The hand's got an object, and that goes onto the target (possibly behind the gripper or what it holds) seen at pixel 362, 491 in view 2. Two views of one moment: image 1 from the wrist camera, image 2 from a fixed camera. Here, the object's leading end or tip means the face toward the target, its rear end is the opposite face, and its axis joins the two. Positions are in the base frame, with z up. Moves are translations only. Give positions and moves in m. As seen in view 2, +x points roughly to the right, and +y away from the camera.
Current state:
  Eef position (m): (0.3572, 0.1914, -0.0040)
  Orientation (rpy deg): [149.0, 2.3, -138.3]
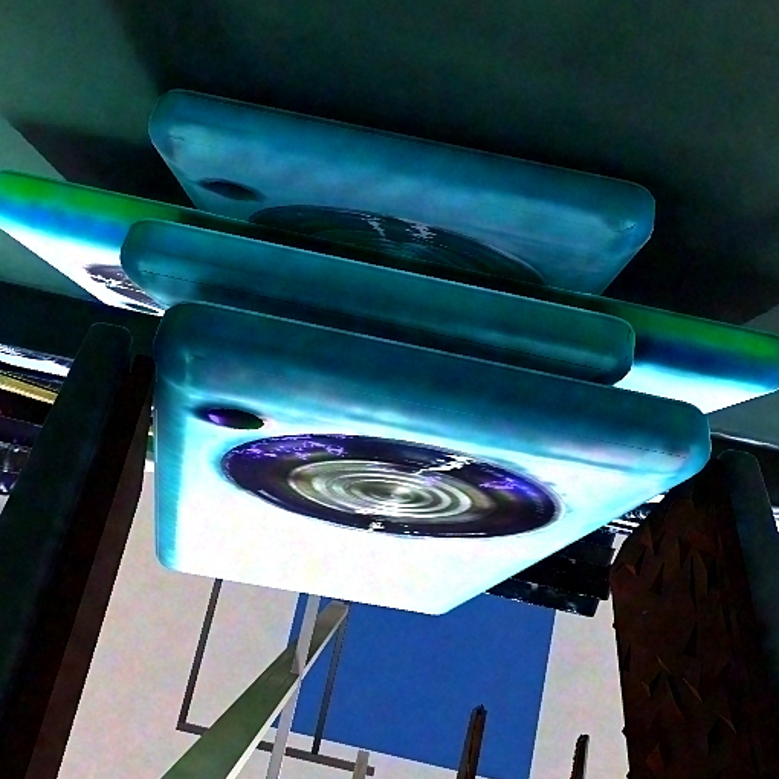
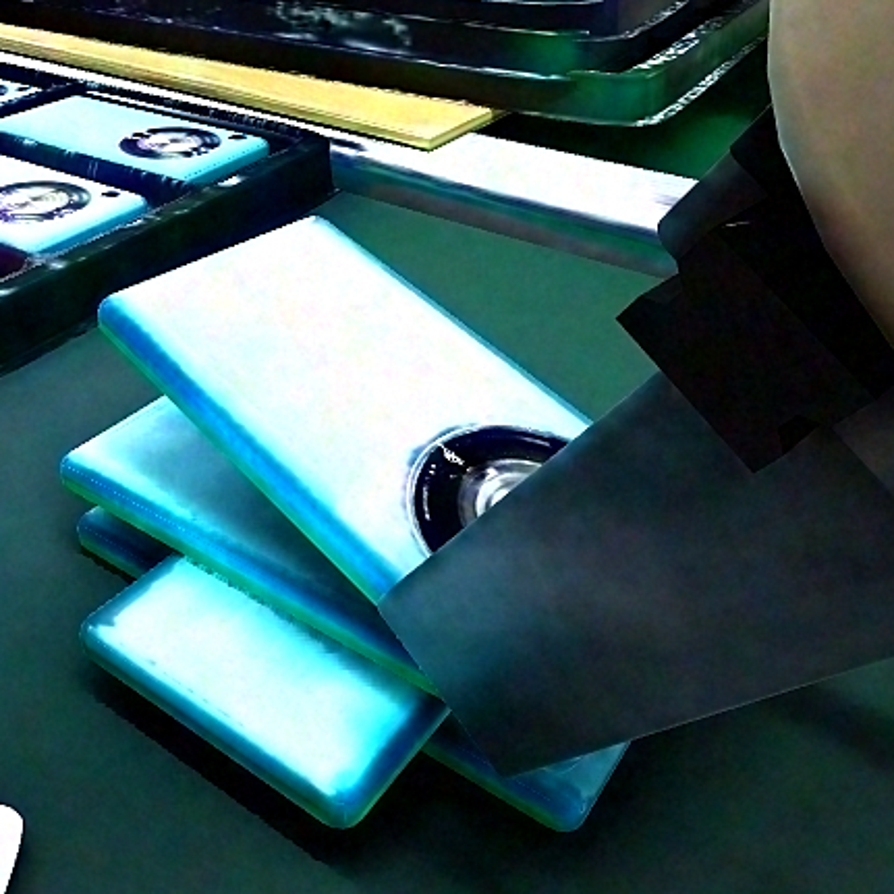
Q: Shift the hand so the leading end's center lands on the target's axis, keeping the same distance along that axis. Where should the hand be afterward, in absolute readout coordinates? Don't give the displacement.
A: (0.3515, 0.1965, -0.0040)
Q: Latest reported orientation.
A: [149.0, 2.3, -138.3]
